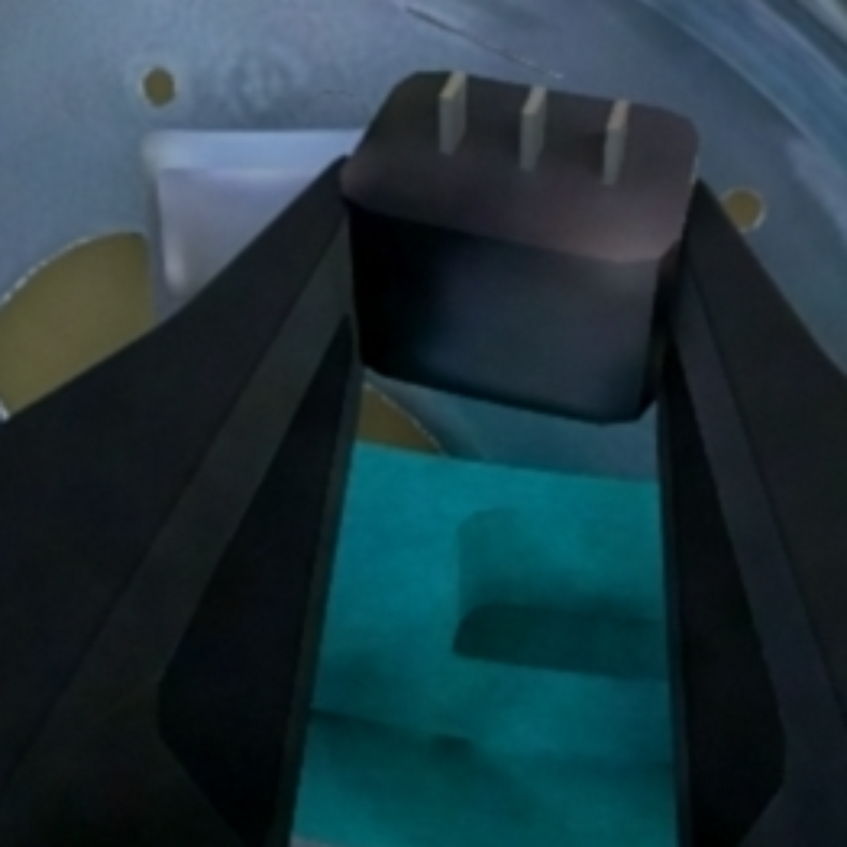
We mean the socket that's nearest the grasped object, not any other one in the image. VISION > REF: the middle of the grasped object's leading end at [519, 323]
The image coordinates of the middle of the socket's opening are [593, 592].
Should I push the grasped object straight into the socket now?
No. Tilt the grasped object's rear end 13° away from the camera, pivoting on its leading end. Twist it 4° counterclockwise, as seen from its rear end. Shift the grasped object 8.3 mm right and 9.9 mm towards the camera. Then guide it straight in.
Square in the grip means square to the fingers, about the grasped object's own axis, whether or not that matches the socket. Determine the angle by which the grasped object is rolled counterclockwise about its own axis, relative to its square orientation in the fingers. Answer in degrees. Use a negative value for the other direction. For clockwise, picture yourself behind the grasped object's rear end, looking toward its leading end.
-11
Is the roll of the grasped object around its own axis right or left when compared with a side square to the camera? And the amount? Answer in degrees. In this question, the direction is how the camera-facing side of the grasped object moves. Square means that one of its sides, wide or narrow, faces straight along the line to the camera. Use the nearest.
Left, 13°
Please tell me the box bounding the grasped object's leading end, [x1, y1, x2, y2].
[340, 225, 682, 433]
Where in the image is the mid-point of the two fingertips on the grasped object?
[519, 215]
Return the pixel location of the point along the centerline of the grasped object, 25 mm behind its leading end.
[526, 122]
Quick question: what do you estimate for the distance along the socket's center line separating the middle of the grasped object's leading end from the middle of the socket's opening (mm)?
27.5 mm
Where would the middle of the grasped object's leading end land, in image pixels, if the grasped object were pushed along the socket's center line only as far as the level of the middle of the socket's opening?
[514, 524]
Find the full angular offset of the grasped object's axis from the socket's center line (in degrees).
13°
